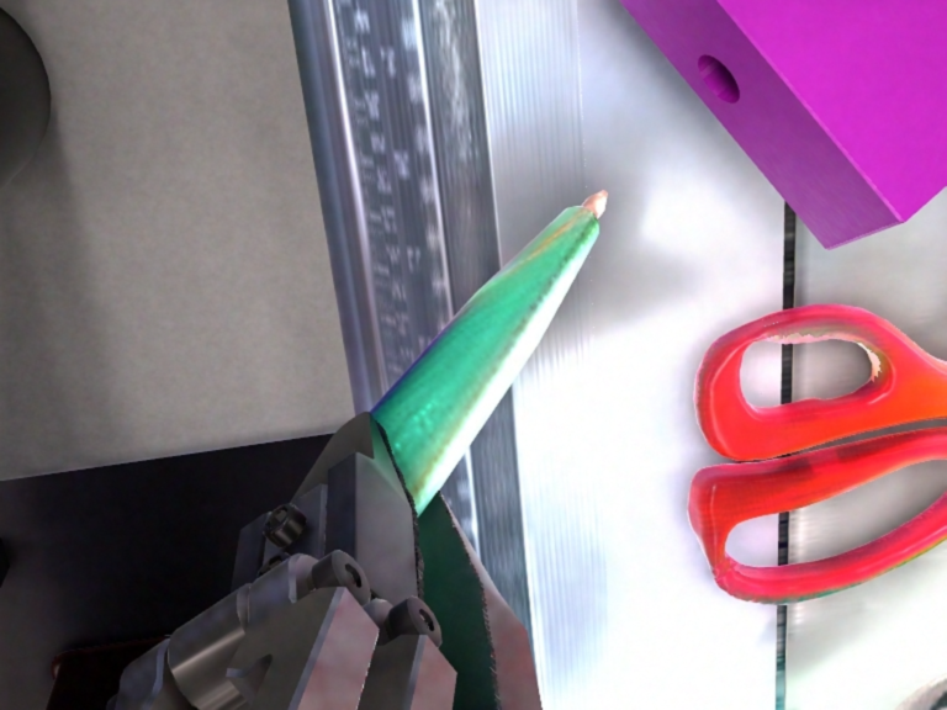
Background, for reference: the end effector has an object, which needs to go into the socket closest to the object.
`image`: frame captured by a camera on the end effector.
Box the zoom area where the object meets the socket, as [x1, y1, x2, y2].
[460, 0, 840, 380]
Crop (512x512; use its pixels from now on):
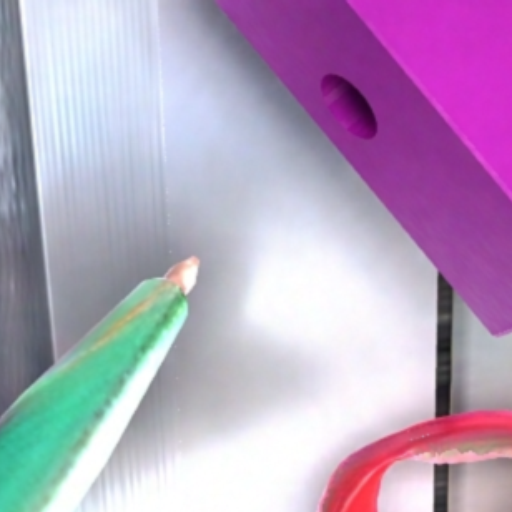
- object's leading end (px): [195, 259]
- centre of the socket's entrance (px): [348, 106]
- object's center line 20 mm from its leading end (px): [124, 351]
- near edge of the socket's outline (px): [362, 94]
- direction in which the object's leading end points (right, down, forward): [0.55, -0.70, 0.46]
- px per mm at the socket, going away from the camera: 3.1
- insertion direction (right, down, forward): [0.76, -0.64, 0.12]
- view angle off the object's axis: 52°
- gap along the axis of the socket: 33 mm
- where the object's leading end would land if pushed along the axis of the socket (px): [362, 120]
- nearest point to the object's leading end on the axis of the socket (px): [182, 245]
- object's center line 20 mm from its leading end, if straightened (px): [91, 346]
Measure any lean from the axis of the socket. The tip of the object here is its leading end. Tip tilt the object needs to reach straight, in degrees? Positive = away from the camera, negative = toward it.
-21°
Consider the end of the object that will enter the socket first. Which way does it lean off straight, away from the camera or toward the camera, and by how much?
Away from the camera, 21°
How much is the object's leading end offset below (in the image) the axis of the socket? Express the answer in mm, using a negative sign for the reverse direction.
3
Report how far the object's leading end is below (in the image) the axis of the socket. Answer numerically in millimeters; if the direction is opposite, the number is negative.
3
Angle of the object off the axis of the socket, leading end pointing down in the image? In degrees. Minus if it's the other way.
-10
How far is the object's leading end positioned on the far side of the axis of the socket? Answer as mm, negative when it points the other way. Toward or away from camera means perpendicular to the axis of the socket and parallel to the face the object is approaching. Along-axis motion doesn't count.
-1
